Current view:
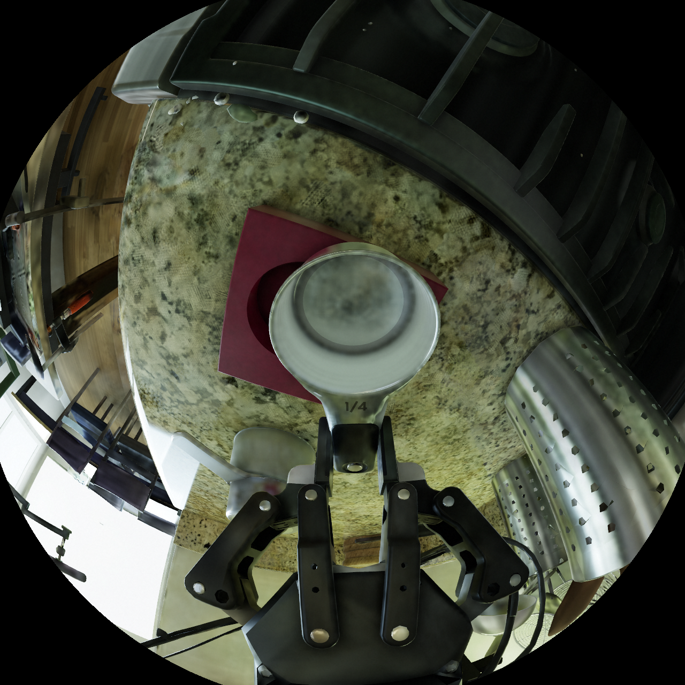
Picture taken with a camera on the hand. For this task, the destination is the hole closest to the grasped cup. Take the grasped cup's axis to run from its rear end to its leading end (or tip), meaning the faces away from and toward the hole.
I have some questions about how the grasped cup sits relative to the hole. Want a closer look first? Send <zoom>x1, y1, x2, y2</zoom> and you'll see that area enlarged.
<zoom>160, 70, 580, 490</zoom>
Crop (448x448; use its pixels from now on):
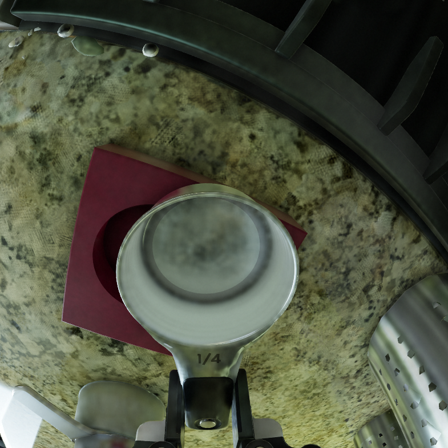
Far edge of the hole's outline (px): (148,312)
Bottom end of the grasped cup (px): (206,248)
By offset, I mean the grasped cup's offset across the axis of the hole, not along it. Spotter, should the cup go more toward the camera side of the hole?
No
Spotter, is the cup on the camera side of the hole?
Yes
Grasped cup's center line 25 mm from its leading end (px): (208,283)
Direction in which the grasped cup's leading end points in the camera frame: [0.01, -0.58, 0.82]
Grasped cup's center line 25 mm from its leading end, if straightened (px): (209,282)
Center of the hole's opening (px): (151,264)
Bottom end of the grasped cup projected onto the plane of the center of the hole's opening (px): (205,237)
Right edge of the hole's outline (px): (212,271)
